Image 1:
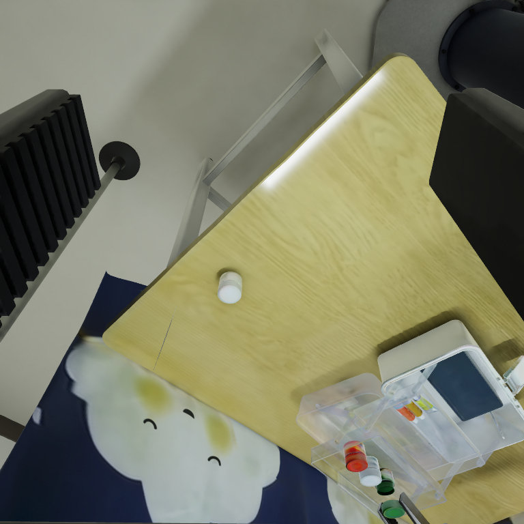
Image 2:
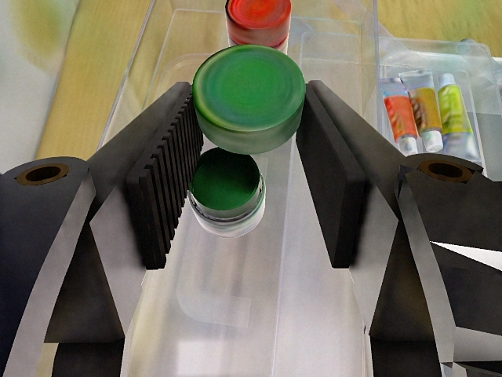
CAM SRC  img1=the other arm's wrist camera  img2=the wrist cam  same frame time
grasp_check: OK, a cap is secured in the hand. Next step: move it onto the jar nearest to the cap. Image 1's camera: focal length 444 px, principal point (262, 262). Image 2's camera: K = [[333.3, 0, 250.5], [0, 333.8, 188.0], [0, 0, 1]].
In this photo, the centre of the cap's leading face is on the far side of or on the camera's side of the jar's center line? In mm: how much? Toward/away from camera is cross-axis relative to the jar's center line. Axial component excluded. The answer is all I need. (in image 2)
far side, 7.8 mm

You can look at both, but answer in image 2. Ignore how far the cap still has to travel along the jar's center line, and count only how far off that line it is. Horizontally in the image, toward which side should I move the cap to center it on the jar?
The left.

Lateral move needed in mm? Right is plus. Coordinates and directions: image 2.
-11.7 mm

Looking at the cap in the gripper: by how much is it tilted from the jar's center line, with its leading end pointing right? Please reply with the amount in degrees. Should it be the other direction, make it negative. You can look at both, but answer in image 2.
0
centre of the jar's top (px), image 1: (385, 491)
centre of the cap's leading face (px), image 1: (392, 505)
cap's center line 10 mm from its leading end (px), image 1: (393, 512)
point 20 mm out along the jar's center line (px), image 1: (388, 503)
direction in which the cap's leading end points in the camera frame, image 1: [0.02, -0.56, 0.83]
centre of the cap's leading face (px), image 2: (249, 110)
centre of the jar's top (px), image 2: (223, 176)
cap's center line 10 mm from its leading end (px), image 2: (248, 88)
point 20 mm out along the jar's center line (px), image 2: (218, 150)
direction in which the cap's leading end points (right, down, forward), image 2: [0.02, 0.43, 0.90]
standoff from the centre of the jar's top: 29.4 mm
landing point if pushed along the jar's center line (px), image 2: (251, 156)
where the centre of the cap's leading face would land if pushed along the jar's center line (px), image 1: (387, 486)
